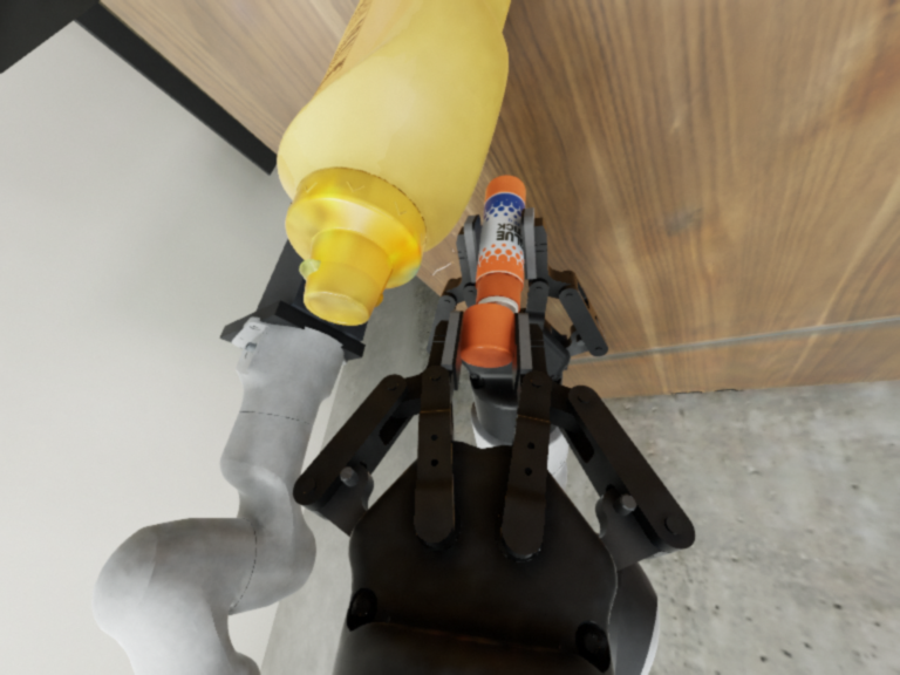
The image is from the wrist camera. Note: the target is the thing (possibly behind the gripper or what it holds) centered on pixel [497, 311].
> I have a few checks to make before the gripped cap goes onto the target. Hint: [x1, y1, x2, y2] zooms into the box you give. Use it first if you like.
[410, 260, 530, 380]
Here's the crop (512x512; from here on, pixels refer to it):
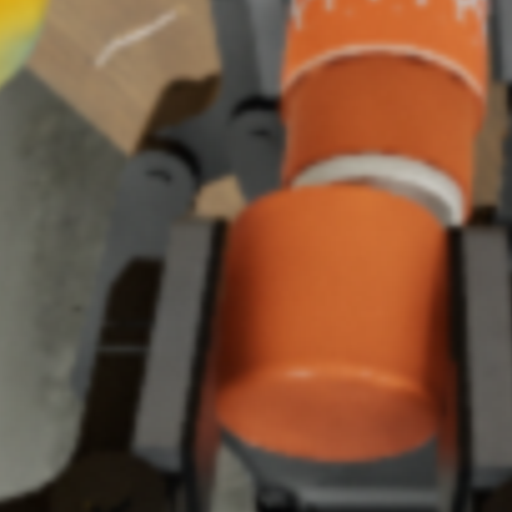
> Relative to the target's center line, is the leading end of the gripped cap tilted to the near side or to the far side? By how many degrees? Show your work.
Leading end at (337, 241)
20 mm back along its center line: (329, 387)
If it were straight, that would be at (327, 386)
The difference has a component of 0.3 px to the far side
At about 3.45 px/mm, that's 0.3 / 3.45 = 0.1 mm
Its rear end leans asin(0.1 / 20) = 0° that way
Final answer: 0 deg
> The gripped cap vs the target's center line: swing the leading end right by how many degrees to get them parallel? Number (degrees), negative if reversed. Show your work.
Leading end at (337, 241)
20 mm back along its center line: (329, 387)
If it were straight, that would be at (327, 386)
The difference has a component of 2.1 px right
At about 8.43 px/mm, that's 2.1 / 8.43 = 0.2 mm
Its rear end leans asin(0.2 / 20) = 1° that way, so its leading end points left
Final answer: 1
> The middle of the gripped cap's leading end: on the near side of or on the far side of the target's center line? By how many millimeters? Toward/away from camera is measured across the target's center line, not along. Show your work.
Leading end at (337, 241), target at (374, 220)
Gap along the axis ≈ 6.2 mm
Pushed straight on, it lands at (340, 199)
Its miss has a component of 19.1 px to the near side
Scale that way ≈ 4.08 px/mm
Offset = 19.1 / 4.08 = 4.7 mm
Final answer: 4.7 mm to the near side
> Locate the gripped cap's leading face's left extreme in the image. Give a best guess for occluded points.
(228, 237)
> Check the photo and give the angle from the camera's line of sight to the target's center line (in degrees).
59
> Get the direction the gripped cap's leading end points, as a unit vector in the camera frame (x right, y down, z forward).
[0.10, -0.89, 0.43]
